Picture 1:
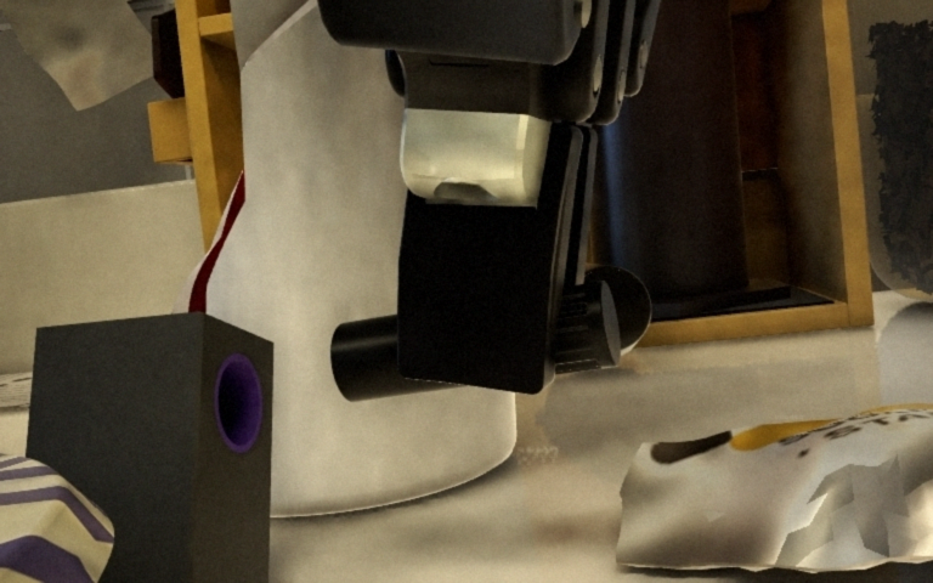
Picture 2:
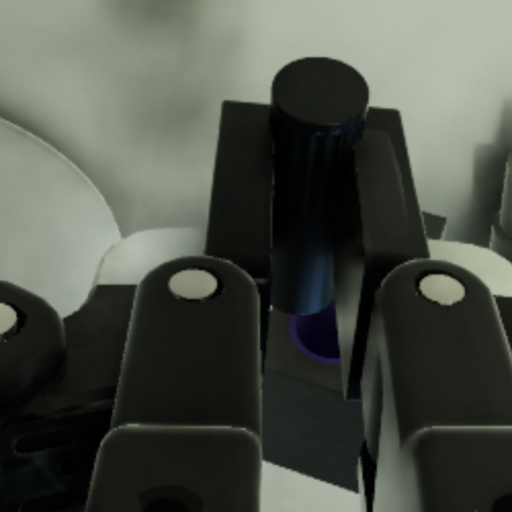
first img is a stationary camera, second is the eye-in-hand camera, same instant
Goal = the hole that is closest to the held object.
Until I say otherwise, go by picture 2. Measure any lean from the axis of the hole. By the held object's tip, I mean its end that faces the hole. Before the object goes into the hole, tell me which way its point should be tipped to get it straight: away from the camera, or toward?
Toward
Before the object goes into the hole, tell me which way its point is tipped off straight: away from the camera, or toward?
Away
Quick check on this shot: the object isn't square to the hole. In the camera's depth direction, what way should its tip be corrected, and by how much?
Toward the camera, 4°
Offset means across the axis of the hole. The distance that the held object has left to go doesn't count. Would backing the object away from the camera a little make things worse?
No
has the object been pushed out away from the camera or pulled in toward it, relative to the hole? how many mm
pulled in toward the camera, 4 mm
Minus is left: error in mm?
-6 mm
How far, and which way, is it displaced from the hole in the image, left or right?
6 mm left
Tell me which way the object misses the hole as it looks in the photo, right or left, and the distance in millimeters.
Left, 6 millimeters
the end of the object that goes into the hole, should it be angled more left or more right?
right
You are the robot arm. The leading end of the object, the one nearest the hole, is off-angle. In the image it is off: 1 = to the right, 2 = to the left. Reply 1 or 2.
2
